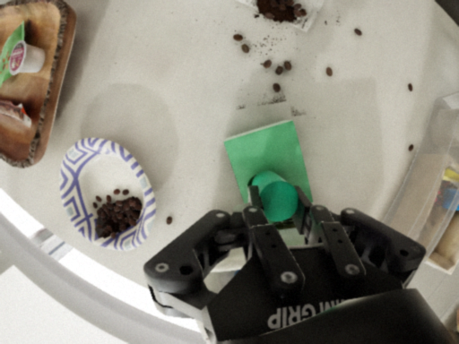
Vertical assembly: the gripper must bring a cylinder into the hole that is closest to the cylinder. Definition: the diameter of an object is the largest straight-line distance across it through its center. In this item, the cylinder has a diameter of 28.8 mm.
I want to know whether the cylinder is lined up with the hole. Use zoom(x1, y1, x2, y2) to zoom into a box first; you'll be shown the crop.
zoom(200, 130, 300, 230)
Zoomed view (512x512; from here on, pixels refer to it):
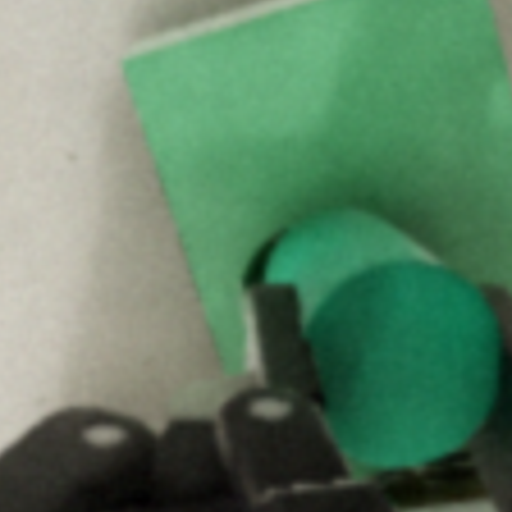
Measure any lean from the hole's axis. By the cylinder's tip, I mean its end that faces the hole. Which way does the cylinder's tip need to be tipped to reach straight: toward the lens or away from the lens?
Toward the lens, by 6°.
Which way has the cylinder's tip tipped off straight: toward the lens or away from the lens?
Away from the lens, by 6°.
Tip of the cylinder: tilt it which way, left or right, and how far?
4° to the right
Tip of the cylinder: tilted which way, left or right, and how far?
4° to the left
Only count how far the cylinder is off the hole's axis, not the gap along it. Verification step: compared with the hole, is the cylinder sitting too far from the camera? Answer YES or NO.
NO
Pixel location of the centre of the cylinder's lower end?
x=340, y=285
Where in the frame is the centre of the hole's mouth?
x=318, y=297
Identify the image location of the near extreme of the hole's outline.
x=294, y=225
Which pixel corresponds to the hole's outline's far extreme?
x=341, y=366
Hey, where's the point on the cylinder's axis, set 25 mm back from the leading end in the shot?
x=362, y=313
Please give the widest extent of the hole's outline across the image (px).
157 px
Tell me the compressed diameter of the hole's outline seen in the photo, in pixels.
148 px
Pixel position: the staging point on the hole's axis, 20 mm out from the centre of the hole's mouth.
x=328, y=332
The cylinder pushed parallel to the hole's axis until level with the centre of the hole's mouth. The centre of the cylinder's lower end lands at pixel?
x=338, y=279
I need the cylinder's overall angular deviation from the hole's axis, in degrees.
7°
